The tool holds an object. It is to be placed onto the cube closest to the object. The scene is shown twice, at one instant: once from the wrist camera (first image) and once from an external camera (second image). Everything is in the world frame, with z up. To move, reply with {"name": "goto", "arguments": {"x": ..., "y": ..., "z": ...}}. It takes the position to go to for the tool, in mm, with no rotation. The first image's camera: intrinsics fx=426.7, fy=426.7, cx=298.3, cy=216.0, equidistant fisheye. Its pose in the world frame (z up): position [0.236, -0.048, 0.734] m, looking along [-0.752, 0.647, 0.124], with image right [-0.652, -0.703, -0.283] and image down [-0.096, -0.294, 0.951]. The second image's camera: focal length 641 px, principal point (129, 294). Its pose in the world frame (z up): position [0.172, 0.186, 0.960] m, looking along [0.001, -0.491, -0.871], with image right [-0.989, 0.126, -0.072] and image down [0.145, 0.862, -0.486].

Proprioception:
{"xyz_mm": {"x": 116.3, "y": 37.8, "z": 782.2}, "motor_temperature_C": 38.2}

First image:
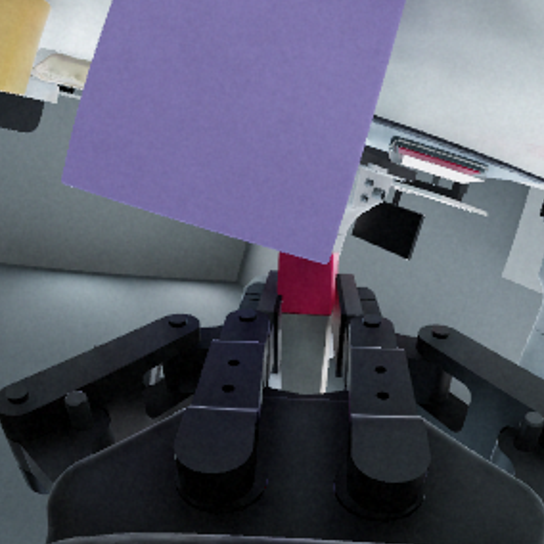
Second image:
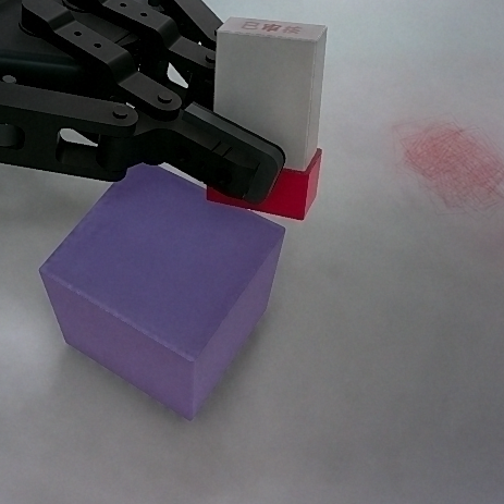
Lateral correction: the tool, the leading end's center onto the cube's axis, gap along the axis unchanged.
{"name": "goto", "arguments": {"x": 155.4, "y": 47.8, "z": 782.2}}

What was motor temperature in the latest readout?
38.2 C
